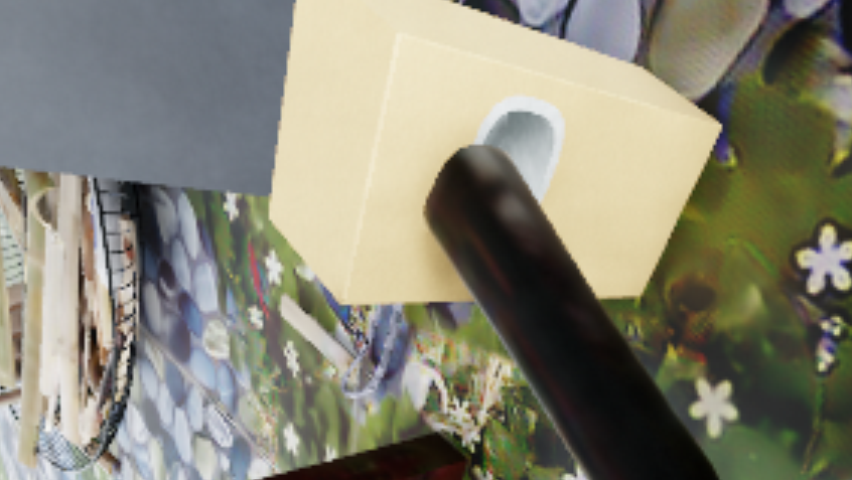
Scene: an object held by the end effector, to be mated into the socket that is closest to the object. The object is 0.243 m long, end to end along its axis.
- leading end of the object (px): [464, 186]
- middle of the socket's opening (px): [512, 168]
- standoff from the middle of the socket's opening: 3 mm
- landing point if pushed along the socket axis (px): [458, 180]
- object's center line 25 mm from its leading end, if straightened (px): [518, 237]
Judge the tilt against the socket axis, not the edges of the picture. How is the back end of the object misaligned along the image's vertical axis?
Tilted down
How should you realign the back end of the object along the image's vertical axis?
Tilt it up
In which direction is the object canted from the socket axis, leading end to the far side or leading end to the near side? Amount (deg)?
4° to the near side
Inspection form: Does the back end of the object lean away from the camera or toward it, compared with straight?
The back end leans 4° away from the camera.
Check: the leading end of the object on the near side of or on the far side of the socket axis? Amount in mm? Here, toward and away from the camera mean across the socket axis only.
12 mm to the near side
